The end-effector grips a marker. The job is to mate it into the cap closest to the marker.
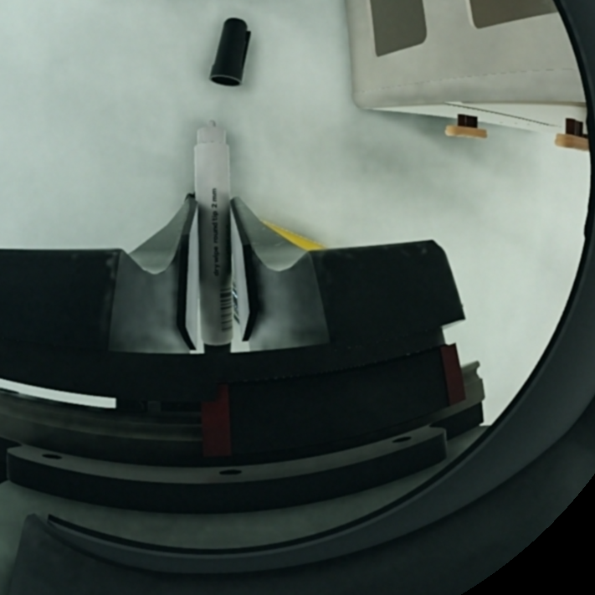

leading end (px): [211, 120]
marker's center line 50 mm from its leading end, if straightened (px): [194, 225]
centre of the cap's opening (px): [225, 81]
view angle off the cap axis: 73 deg
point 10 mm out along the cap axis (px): [222, 100]

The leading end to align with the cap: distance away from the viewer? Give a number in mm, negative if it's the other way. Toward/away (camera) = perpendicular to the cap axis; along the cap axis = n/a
1

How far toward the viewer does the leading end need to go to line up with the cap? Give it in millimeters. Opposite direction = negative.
-1
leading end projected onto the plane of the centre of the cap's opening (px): [218, 79]
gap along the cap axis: 21 mm
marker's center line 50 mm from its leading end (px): [214, 227]

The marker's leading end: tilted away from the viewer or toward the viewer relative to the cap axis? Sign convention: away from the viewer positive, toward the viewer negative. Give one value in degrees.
10

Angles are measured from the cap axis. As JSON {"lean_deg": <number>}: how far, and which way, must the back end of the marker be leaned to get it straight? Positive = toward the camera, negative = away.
{"lean_deg": -10}
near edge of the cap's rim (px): [226, 76]

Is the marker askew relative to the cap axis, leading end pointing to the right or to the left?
left

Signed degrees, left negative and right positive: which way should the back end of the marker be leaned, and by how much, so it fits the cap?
-10°
